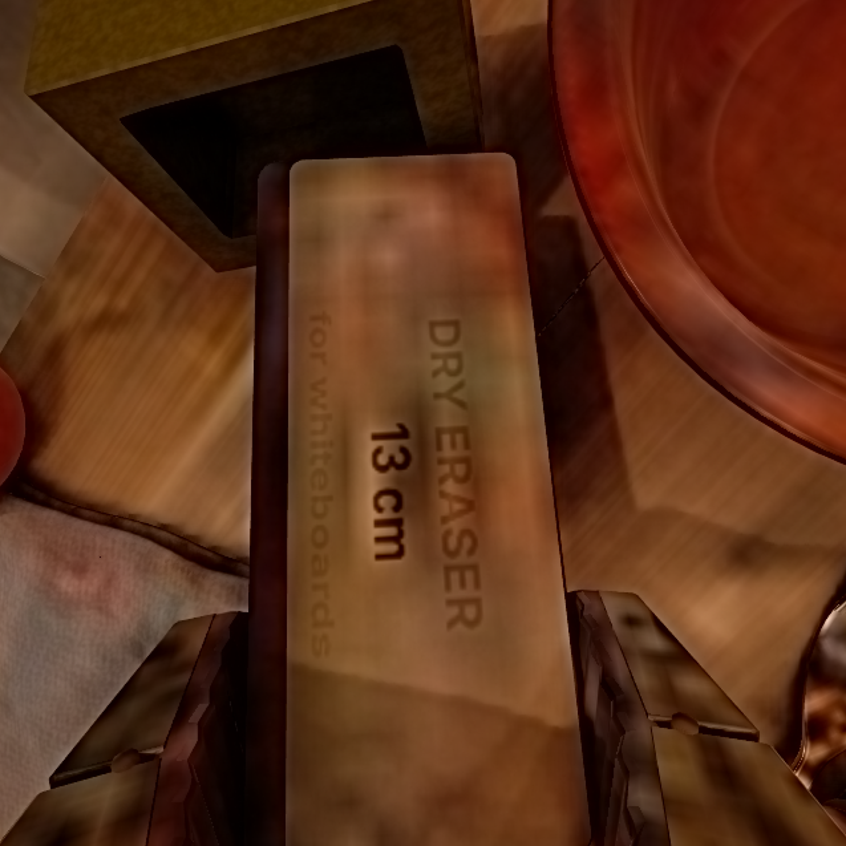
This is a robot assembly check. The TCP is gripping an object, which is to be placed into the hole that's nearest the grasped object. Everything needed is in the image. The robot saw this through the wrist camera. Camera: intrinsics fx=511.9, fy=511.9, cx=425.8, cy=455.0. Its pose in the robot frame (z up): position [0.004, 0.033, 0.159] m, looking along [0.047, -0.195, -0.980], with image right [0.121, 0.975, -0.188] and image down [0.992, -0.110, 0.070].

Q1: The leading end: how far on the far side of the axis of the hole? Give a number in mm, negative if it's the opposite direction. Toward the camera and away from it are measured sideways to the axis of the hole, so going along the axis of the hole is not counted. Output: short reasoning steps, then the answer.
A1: Leading end at (392, 210), hole at (296, 162)
Gap along the axis ≈ 3.8 mm
Pushed straight in, it lands at (392, 196)
Its miss has a component of 28.2 px away from the camera
Scale that way ≈ 3.31 px/mm
Offset = 28.2 / 3.31 = 8.5 mm
Final answer: 8.5
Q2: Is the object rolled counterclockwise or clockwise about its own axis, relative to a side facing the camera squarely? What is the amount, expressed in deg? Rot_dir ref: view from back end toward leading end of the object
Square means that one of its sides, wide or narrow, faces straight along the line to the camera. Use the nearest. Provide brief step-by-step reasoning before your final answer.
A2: Across its leading end, its midline runs from (283, 214) to (500, 206)
Square to the camera, that would run from (282, 213) to (500, 208)
So it's rolled about 1° counterclockwise
Final answer: Counterclockwise, 1°
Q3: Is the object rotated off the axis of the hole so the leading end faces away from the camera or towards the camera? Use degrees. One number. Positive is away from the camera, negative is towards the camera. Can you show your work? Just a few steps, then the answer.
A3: Leading end at (392, 210)
50 mm back along its center line: (401, 410)
If it were straight, that would be at (399, 409)
The difference has a component of 1.1 px away from the camera
At about 1.58 px/mm, that's 1.1 / 1.58 = 0.7 mm
Its back end leans asin(0.7 / 50) = 1° that way, so its leading end points towards the camera
Final answer: -1
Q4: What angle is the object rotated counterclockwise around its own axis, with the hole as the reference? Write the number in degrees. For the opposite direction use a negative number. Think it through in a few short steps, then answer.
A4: Across its leading end, its midline runs from (283, 214) to (500, 206)
Matched to the hole, that would run from (291, 230) to (501, 188)
So it's rolled about 13° clockwise
Final answer: -13
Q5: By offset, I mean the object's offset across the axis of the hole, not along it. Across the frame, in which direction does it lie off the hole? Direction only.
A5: right
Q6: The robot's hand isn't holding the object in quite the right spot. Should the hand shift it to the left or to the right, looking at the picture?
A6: It should shift it to the left.
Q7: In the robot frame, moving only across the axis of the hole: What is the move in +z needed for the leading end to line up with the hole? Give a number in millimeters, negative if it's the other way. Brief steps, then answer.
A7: Move right ≈ -21.6 mm, along [0.12, 0.94, -0.33]
Move away from the camera ≈ -8.5 mm, along [0.27, -0.35, -0.90]
z: -21.6 × -0.33 + -8.5 × -0.9 = 14.8 mm
Final answer: 14.8
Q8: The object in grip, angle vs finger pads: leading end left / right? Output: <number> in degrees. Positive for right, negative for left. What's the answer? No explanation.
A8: 0
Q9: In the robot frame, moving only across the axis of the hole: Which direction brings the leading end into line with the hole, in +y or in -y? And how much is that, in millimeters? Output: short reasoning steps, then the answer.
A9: Move right ≈ -21.6 mm, along [0.12, 0.94, -0.33]
Move away from the camera ≈ -8.5 mm, along [0.27, -0.35, -0.90]
y: -21.6 × 0.94 + -8.5 × -0.35 = -17.3 mm
Final answer: -y, 17.3 mm
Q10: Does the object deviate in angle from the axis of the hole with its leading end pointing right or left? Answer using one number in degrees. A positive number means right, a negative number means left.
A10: -1
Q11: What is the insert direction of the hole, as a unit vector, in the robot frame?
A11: [-0.96, 0.01, -0.29]
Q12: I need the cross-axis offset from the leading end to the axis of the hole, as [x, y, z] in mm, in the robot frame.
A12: [-4.8, -17.2, 14.8]
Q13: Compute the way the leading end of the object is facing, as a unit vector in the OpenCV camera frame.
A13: [-0.05, -0.97, 0.22]
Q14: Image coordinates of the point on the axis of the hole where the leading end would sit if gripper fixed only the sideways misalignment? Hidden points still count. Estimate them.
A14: (296, 176)
